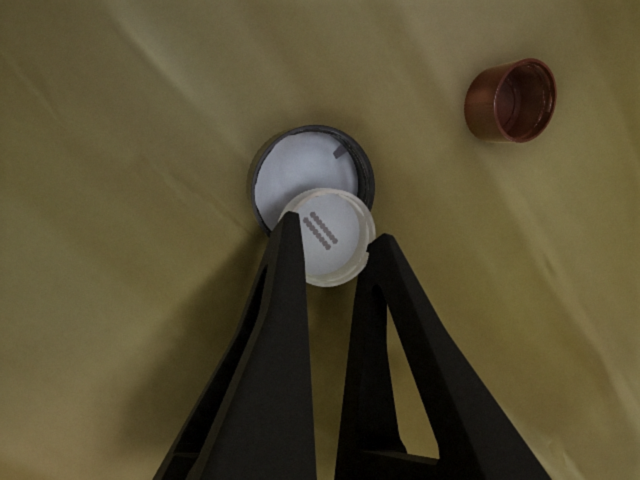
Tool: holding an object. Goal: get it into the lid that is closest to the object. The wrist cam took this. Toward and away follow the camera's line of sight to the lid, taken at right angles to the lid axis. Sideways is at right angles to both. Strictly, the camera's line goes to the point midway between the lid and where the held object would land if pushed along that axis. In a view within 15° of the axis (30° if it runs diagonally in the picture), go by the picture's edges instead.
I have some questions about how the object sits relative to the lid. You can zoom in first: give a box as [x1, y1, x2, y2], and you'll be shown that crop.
[240, 50, 570, 380]
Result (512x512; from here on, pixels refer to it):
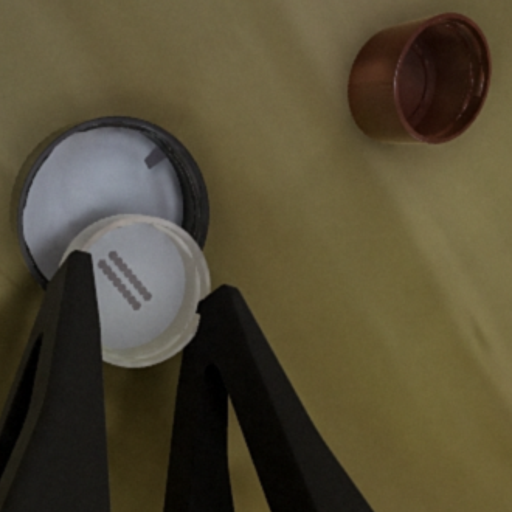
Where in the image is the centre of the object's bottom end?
(123, 284)
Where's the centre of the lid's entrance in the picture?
(118, 221)
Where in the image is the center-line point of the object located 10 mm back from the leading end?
(139, 292)
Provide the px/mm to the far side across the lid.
4.4
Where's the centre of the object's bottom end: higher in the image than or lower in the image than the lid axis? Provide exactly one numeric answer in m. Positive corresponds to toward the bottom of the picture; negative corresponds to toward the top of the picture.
0.0109
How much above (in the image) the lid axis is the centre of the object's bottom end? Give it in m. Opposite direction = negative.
-0.0109
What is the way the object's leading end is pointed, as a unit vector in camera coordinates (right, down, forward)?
[-0.32, -0.18, 0.93]
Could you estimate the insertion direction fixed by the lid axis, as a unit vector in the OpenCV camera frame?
[-0.32, -0.26, 0.91]
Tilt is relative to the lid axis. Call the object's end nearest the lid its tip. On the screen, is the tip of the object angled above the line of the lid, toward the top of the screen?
No
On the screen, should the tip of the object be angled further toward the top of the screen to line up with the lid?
Yes
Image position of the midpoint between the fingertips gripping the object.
(145, 281)
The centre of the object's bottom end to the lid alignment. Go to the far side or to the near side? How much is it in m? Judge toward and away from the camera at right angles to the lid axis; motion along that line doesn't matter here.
0.0071 m to the near side
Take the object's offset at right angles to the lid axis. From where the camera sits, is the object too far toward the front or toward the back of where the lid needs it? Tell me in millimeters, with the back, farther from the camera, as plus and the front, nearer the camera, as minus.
+7.1 mm
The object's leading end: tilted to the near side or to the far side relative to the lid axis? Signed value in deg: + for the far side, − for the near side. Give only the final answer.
3
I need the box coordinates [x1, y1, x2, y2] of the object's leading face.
[54, 214, 188, 352]
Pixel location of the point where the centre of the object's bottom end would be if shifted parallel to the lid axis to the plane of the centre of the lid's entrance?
(118, 280)
